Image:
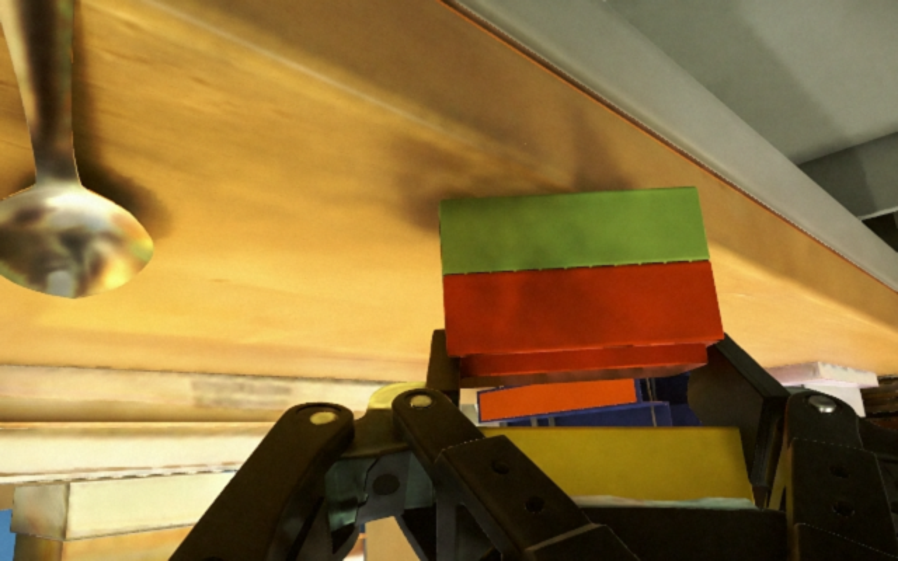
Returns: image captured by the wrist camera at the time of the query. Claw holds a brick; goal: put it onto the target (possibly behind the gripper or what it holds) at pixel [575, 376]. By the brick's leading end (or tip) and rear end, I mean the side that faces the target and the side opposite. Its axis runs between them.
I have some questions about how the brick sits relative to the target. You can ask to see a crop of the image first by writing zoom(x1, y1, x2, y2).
zoom(400, 71, 890, 561)
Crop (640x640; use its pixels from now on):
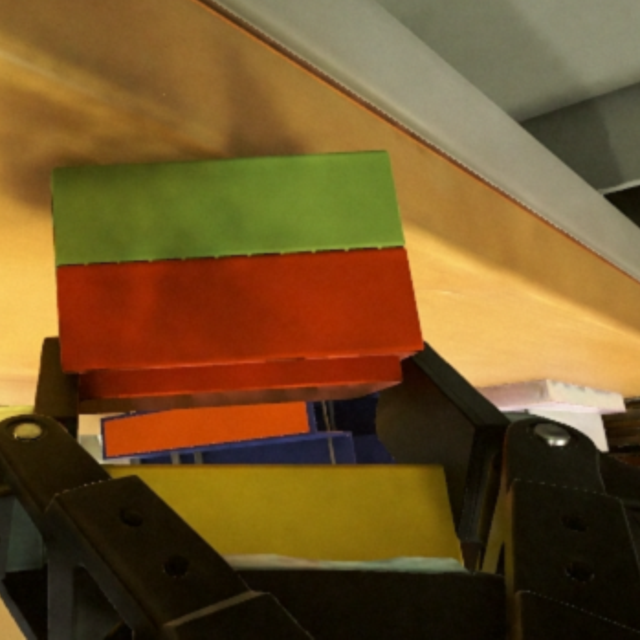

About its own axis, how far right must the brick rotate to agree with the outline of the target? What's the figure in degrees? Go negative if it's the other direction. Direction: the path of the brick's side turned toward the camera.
0

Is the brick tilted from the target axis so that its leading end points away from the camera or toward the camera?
away

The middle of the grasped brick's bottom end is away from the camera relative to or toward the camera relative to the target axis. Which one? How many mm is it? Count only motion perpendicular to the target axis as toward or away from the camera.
Unclear from this view: somewhere between 12.0 mm toward and 2.0 mm away. I'd look again from closer, or from another side.

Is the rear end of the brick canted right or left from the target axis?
left

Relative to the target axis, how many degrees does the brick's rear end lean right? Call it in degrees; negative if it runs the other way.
-2

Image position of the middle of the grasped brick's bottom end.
(238, 478)

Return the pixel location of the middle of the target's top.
(230, 399)

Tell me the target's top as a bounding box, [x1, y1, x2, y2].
[75, 380, 411, 415]

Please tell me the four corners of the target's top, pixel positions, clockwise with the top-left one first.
(78, 399), (411, 380), (357, 399), (75, 415)

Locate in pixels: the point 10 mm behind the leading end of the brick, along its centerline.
(243, 534)

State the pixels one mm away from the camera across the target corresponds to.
0.6

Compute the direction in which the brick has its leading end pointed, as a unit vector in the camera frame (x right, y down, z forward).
[0.00, -0.92, 0.39]

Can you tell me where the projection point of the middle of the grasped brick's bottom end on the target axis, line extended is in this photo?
(239, 478)

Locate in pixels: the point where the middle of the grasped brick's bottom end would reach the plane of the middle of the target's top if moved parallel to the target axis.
(229, 399)
